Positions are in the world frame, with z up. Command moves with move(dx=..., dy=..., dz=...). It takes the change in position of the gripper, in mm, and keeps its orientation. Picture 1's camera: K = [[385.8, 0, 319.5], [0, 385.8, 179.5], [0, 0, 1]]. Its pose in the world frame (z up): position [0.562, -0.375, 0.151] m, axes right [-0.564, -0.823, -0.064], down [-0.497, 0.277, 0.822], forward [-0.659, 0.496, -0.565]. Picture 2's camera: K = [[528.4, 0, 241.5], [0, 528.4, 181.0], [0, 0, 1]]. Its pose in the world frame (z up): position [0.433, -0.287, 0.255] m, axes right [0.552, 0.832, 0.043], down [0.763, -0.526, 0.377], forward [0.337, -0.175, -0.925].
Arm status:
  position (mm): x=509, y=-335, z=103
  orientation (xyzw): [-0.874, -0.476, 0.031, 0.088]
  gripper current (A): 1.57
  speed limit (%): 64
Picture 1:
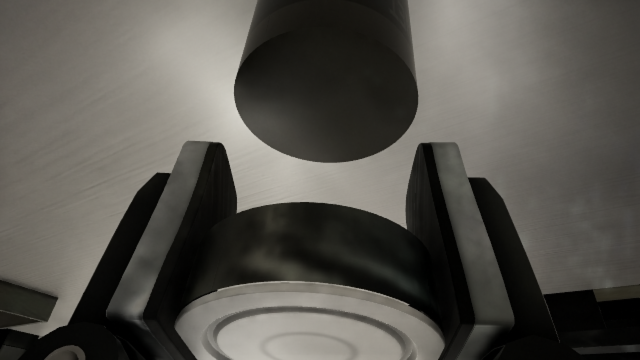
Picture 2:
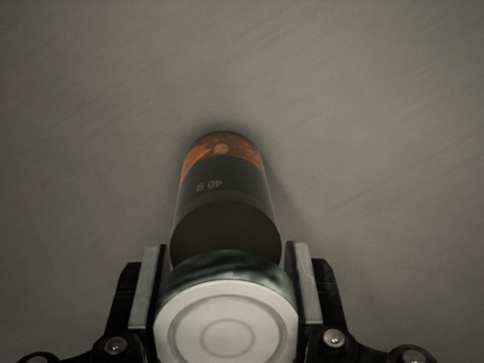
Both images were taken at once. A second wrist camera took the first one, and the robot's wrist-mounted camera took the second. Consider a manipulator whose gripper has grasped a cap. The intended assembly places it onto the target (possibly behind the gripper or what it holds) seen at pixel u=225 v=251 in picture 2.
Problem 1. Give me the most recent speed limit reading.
64%
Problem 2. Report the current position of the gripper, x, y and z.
x=509, y=-335, z=103
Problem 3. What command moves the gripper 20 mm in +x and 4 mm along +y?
move(dx=20, dy=4, dz=0)
